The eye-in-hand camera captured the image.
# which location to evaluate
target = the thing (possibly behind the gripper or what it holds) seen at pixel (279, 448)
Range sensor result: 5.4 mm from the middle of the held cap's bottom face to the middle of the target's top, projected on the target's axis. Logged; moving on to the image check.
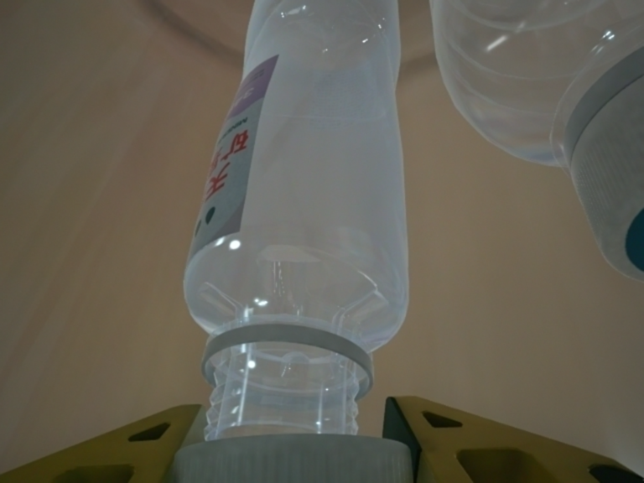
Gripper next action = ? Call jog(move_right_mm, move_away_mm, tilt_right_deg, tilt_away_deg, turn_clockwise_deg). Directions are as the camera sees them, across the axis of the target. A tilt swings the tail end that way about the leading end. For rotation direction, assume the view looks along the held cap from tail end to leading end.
jog(-2.5, 16.8, -6, -7, 0)

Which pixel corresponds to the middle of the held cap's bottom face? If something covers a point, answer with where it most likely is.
(293, 454)

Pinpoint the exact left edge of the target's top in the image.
(201, 441)

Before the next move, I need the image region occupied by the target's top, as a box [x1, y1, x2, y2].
[201, 421, 357, 469]

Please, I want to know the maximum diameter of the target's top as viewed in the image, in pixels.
157 px

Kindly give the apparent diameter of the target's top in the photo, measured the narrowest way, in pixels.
46 px

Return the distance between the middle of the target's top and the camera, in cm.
9.9 cm

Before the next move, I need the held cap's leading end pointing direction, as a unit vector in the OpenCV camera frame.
[-0.03, -0.86, 0.52]

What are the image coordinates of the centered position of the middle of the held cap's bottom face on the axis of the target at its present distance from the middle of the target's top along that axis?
(276, 480)

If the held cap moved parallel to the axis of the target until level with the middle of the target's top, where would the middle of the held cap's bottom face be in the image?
(297, 418)

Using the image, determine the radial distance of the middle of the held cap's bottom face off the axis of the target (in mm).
17.0 mm

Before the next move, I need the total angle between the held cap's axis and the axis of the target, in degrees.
9.1 deg
